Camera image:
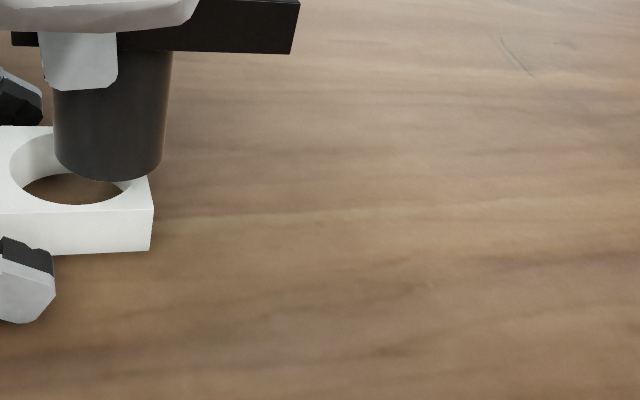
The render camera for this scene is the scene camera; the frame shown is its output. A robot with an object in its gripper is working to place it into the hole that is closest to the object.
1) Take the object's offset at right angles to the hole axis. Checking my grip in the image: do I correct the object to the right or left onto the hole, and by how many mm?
Left, 11.2 mm
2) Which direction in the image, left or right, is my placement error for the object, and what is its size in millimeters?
Right, 11.2 mm
